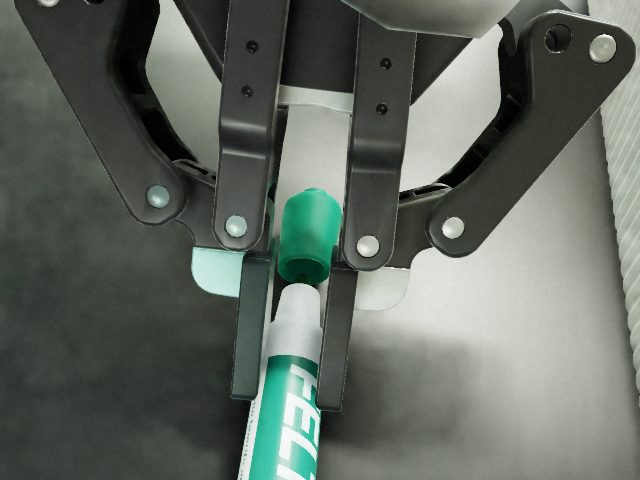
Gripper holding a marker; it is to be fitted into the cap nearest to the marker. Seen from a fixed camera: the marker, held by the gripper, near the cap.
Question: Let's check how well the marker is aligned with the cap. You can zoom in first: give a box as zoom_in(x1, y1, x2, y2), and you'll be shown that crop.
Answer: zoom_in(220, 220, 400, 400)
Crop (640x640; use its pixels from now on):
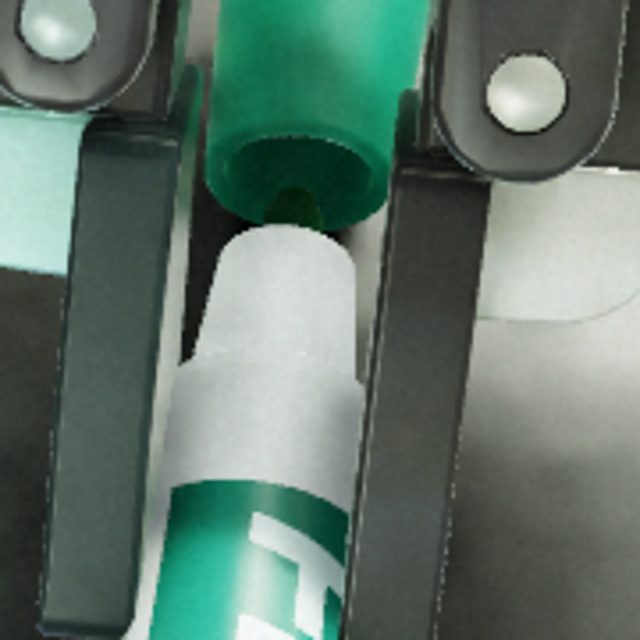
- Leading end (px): (296, 196)
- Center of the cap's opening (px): (297, 181)
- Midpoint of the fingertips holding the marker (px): (245, 602)
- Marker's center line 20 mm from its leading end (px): (270, 398)
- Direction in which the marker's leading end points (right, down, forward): [0.08, -0.75, 0.66]

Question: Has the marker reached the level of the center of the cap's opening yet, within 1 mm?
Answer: Yes
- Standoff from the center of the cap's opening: 0.5 mm
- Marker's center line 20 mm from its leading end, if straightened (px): (267, 409)
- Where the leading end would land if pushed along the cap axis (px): (297, 191)

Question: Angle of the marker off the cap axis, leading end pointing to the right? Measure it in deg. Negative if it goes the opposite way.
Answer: 0

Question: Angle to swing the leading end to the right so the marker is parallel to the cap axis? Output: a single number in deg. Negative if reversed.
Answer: 0

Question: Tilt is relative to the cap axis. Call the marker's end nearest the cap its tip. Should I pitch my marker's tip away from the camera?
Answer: No.

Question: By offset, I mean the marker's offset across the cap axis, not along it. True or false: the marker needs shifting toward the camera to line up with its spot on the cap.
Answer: True

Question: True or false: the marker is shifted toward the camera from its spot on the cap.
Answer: False
